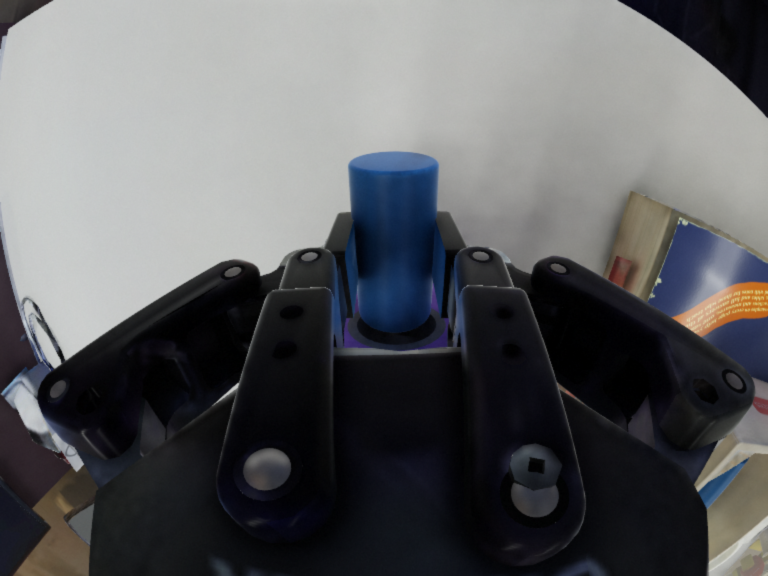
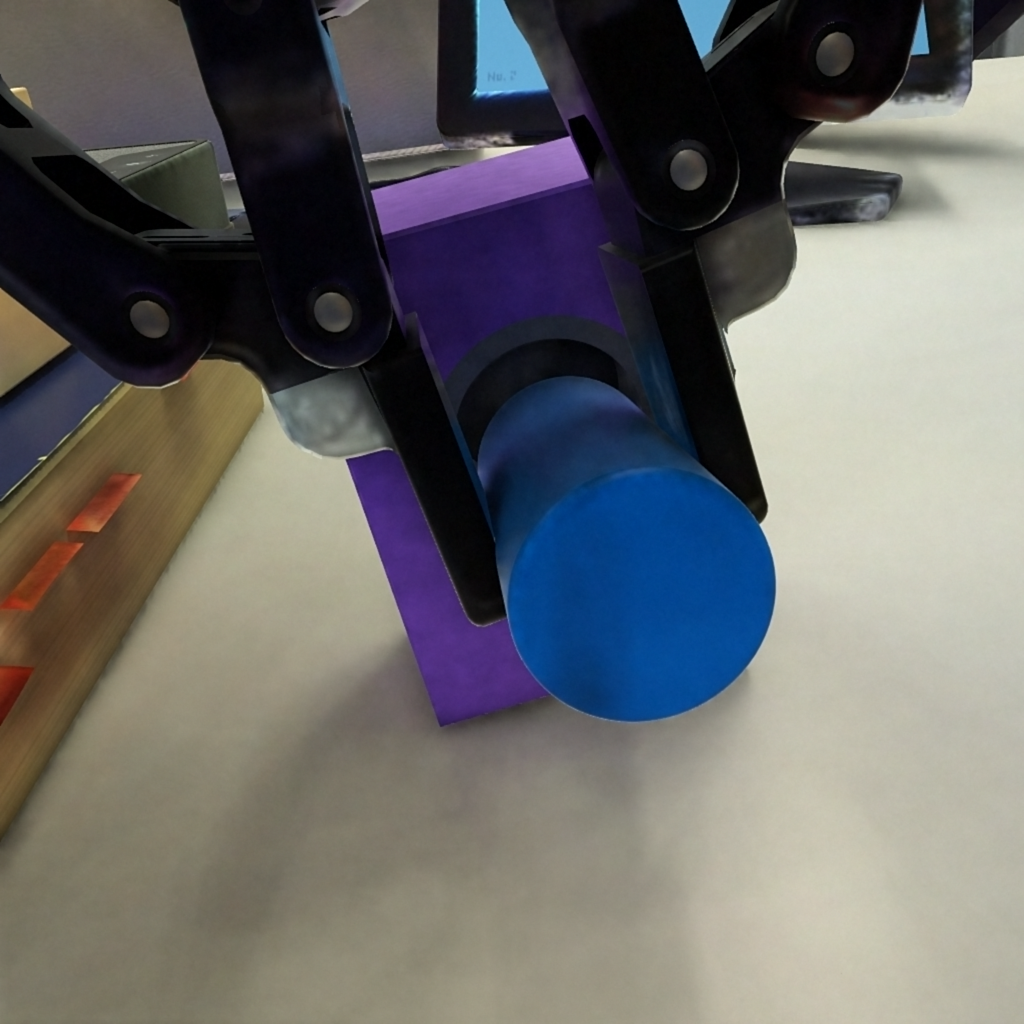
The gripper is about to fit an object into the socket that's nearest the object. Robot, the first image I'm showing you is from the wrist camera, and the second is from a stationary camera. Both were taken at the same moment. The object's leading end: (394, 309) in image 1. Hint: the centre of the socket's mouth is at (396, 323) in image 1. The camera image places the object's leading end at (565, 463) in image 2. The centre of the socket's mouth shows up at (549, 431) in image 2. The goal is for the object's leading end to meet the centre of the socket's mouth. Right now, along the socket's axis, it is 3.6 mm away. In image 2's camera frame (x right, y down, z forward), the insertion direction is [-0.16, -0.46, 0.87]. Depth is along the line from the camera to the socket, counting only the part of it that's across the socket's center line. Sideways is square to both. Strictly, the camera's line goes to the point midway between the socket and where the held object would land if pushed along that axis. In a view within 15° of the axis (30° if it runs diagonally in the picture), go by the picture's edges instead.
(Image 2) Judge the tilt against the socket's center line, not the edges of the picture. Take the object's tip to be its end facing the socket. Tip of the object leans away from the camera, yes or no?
Yes
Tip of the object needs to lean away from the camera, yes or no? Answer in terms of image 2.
No
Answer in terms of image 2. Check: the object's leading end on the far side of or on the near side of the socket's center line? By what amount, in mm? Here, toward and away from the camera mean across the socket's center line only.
Far side, 4.9 mm
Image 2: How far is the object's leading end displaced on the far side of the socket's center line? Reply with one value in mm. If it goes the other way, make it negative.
4.9
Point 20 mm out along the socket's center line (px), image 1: (395, 276)
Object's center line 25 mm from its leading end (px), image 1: (394, 255)
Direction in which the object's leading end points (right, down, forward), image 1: [0.02, 0.81, 0.58]
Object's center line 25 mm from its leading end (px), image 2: (590, 506)
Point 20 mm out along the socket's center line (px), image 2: (576, 484)
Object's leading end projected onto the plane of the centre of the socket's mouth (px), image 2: (561, 454)
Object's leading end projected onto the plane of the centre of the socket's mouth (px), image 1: (395, 317)
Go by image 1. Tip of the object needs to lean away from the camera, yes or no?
No
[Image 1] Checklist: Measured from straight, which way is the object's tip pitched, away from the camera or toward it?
The tip is pitched 12° away from the camera.
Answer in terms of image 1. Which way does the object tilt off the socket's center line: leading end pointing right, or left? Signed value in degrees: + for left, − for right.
0
